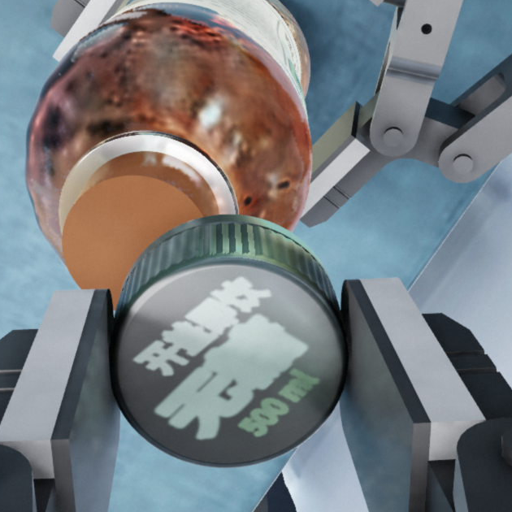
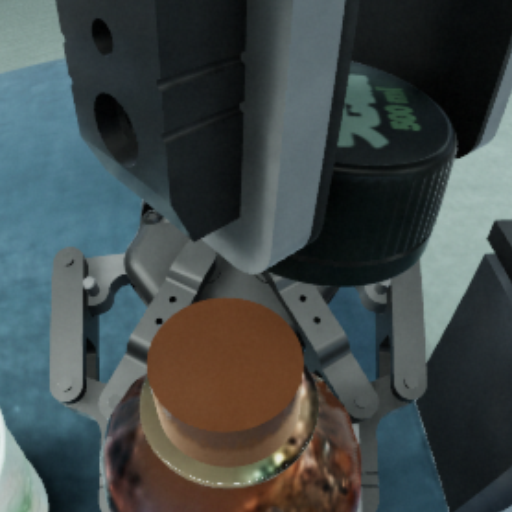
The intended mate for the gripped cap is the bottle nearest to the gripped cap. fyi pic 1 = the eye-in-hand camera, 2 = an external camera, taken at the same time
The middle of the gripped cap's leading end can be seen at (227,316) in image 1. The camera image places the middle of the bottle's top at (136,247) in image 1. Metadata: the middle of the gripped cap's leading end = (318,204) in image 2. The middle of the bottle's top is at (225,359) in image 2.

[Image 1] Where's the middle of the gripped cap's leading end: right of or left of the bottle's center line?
Right
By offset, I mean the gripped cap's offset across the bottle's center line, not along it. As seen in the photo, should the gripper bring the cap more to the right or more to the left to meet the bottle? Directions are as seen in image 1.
It should bring it more to the left.
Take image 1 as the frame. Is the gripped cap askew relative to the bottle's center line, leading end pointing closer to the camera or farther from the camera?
Farther
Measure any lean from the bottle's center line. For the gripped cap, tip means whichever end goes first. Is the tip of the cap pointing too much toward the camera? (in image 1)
No
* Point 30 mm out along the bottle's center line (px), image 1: (110,328)
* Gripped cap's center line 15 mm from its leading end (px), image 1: (232,367)
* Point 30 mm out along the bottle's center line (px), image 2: (220,217)
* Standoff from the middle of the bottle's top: 24.1 mm
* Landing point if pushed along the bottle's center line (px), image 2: (301,313)
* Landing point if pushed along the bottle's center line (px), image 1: (230,253)
